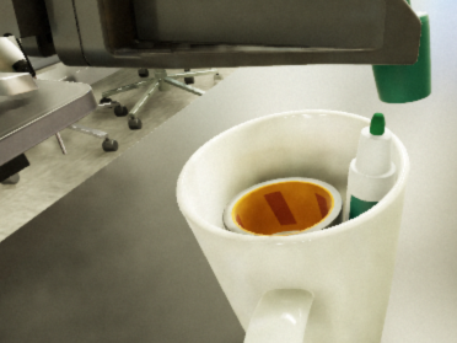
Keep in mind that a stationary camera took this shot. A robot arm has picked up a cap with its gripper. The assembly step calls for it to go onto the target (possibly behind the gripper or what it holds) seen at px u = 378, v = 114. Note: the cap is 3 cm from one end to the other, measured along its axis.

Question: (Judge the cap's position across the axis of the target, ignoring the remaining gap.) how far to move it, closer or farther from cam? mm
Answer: farther, 1.6 mm
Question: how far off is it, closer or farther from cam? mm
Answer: closer, 1.6 mm
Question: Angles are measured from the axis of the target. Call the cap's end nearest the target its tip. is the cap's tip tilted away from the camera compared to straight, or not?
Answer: no
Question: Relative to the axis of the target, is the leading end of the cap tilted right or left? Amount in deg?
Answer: right, 7°
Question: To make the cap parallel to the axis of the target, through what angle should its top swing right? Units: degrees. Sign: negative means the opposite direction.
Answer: 7
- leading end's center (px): (404,96)
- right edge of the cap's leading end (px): (431,92)
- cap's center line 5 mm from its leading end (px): (403,80)
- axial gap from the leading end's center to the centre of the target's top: 7.1 mm
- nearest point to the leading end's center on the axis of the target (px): (378,94)
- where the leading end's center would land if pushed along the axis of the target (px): (404,115)
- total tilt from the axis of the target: 11°
